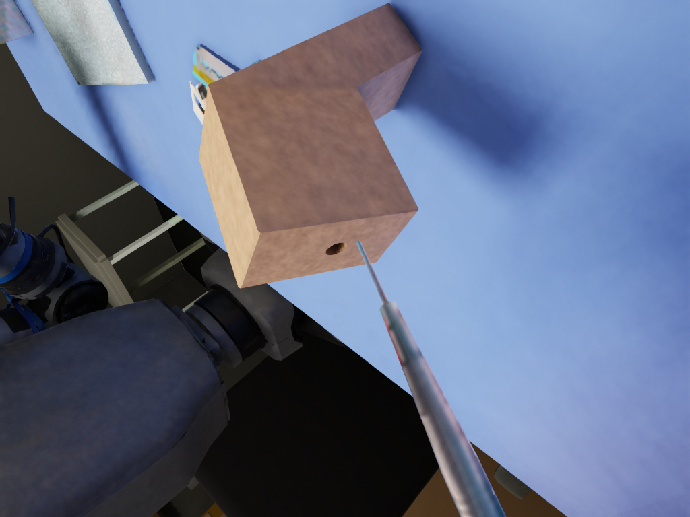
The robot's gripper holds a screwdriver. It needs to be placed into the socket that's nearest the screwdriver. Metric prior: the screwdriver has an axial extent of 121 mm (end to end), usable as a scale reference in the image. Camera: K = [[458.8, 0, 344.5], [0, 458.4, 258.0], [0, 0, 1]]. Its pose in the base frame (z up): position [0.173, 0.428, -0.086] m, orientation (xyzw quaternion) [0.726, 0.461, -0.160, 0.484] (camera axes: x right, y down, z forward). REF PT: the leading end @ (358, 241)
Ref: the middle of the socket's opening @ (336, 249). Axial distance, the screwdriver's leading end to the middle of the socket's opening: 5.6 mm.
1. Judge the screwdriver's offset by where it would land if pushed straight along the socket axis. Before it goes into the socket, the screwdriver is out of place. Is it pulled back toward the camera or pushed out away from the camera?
Pulled back
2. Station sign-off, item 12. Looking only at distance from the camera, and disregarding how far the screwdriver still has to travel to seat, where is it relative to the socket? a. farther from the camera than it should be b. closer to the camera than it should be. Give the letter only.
b
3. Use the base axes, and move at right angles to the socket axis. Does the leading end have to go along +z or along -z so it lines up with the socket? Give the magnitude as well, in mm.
1.2 mm +z
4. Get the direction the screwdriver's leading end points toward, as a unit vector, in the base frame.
[-0.81, -0.42, -0.40]
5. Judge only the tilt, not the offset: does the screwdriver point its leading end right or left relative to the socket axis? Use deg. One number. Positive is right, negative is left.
-1
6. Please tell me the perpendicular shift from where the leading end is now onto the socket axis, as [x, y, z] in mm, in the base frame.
[5.5, -12.0, 1.2]
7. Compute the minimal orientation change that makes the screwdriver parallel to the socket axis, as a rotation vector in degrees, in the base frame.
[0, 0, -1]
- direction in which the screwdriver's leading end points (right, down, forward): [-0.37, -0.85, 0.38]
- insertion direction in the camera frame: [-0.36, -0.86, 0.38]
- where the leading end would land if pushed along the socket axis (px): (350, 224)
